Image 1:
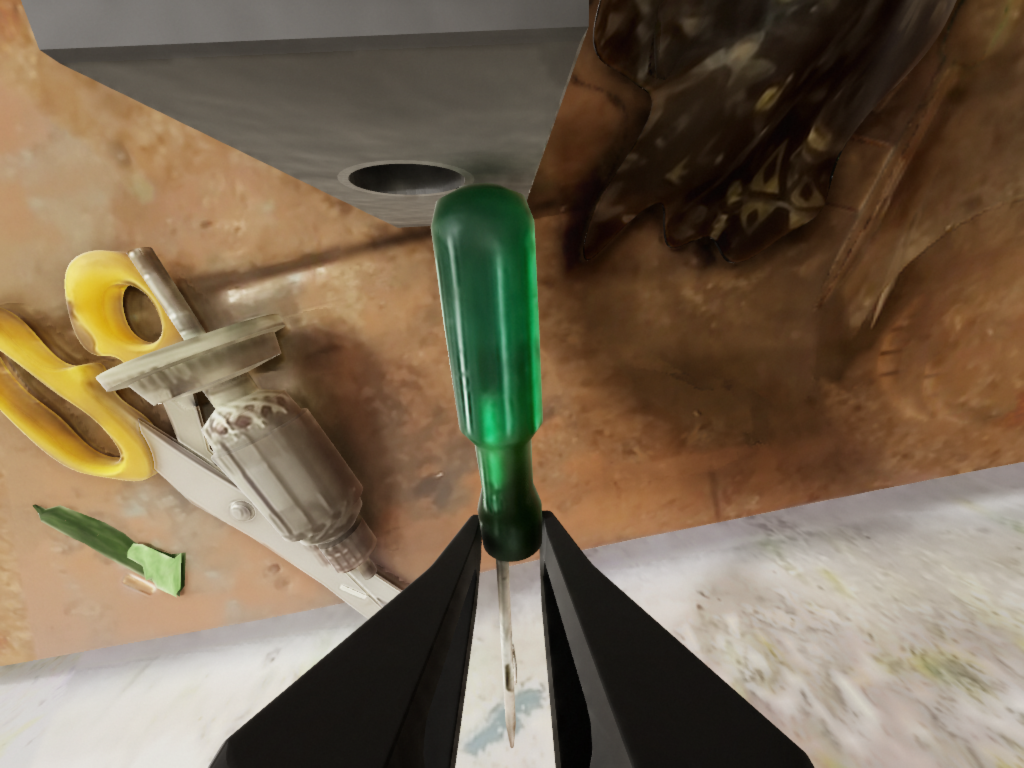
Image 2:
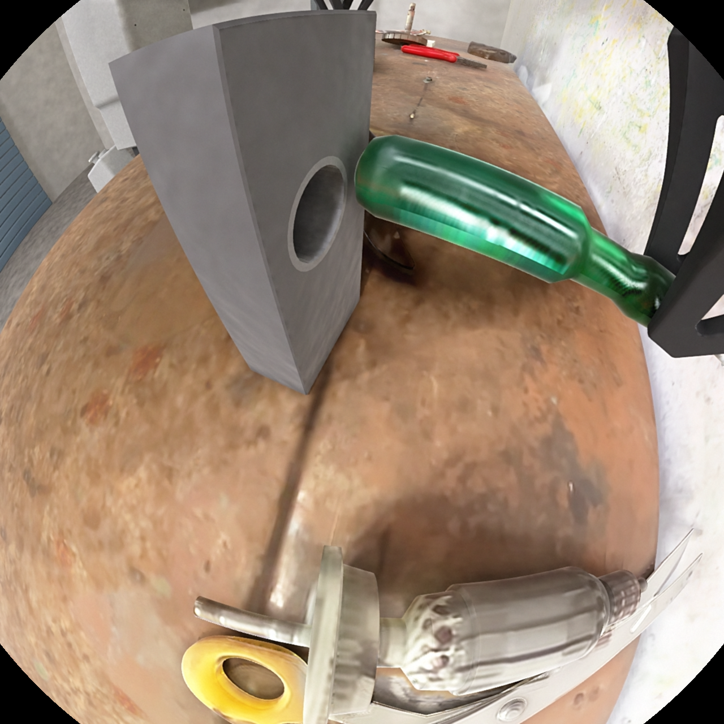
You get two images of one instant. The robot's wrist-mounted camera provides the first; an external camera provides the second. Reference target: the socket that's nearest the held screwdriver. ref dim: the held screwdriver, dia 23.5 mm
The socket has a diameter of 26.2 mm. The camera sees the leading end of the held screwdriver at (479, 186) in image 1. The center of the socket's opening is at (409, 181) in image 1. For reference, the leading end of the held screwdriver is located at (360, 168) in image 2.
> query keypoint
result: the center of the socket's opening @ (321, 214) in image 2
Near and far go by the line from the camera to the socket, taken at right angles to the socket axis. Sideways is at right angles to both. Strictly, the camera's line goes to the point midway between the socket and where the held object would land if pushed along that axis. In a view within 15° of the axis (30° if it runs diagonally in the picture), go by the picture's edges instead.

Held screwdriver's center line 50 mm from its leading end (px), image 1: (497, 397)

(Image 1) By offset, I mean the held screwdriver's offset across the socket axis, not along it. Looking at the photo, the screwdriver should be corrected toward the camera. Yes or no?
No

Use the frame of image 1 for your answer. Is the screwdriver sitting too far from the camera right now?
No

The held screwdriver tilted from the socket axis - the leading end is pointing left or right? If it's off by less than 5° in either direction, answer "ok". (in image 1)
ok

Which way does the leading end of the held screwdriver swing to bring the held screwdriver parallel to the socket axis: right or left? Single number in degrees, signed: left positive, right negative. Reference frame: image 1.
-1

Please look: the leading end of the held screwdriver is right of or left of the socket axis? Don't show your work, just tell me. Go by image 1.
Right

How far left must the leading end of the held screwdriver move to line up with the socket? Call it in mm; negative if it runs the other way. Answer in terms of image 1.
16
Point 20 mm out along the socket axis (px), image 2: (396, 236)
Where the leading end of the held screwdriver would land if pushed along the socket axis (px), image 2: (349, 166)
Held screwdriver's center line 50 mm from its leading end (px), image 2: (539, 231)
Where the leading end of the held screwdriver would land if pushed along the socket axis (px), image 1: (478, 170)
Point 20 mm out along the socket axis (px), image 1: (420, 270)

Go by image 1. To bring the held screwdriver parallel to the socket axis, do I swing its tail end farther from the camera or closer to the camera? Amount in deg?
Closer, 1°
